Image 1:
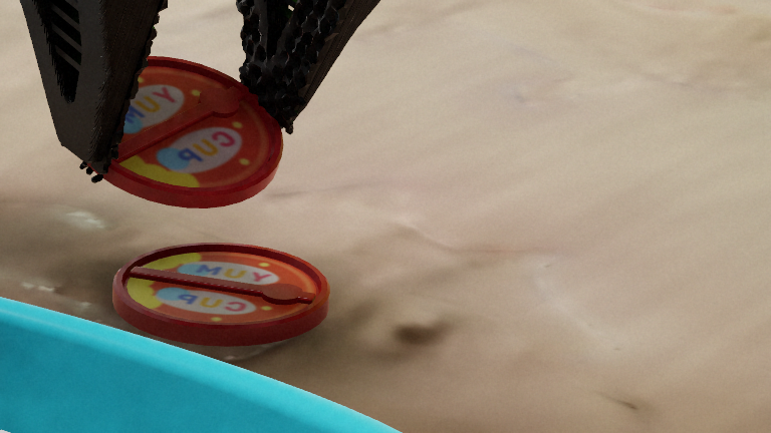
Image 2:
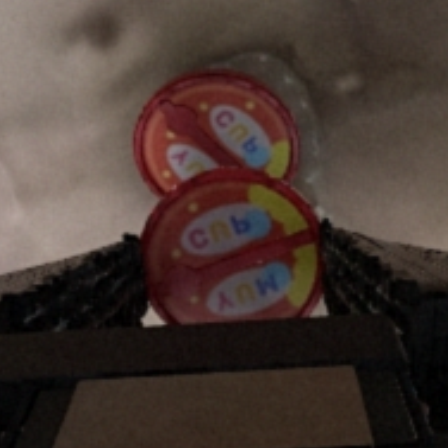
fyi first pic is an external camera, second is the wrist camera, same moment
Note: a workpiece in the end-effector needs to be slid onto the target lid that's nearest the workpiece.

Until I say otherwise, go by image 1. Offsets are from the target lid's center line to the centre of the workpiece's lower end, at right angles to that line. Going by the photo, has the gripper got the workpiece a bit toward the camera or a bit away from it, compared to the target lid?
A bit away from the camera, 10.2 mm.
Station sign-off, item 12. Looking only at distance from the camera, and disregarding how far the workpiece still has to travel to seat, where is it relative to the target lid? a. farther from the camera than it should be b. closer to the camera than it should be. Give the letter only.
a
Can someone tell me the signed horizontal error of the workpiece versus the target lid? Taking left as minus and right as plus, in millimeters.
-12.1 mm
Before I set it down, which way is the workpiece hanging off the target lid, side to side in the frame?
Left
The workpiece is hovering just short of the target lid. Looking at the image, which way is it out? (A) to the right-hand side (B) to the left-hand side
B
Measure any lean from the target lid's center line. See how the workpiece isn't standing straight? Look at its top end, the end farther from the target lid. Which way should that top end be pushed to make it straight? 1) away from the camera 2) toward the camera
1
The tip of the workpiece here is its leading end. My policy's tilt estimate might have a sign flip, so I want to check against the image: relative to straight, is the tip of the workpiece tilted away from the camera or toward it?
The tip is tilted away from the camera.
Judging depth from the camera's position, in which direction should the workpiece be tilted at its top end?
Away from the camera's position
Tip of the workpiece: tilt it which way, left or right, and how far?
11° to the right
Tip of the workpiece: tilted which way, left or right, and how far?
11° to the left
